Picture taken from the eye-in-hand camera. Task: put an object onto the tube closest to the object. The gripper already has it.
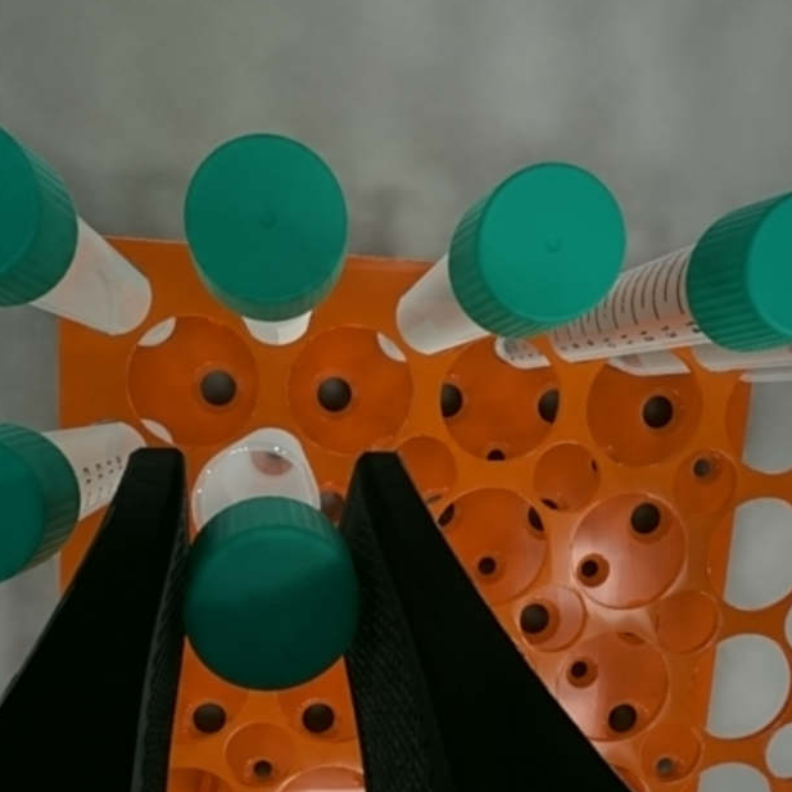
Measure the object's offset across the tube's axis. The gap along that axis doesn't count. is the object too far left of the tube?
no
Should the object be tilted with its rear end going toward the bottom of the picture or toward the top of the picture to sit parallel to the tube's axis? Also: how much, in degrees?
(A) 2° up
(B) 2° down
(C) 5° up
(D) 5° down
C
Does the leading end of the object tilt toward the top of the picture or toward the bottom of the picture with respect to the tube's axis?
up
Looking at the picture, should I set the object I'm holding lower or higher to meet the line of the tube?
higher
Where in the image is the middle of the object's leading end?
[269, 575]
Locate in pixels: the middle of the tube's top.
[256, 505]
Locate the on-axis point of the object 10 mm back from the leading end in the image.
[274, 608]
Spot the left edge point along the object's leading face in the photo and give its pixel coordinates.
[183, 580]
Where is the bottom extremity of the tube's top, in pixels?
[257, 567]
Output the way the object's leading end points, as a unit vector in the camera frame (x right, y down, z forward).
[-0.18, -0.20, 0.96]
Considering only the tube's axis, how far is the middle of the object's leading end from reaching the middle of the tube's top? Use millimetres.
Hard to tell when looking along the axis: about 0 to 11 mm. A look from the side would settle it.
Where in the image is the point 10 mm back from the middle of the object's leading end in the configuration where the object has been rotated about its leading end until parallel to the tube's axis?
[266, 601]
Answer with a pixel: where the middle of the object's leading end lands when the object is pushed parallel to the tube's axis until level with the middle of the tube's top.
[269, 572]
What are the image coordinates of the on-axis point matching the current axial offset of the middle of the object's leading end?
[256, 507]
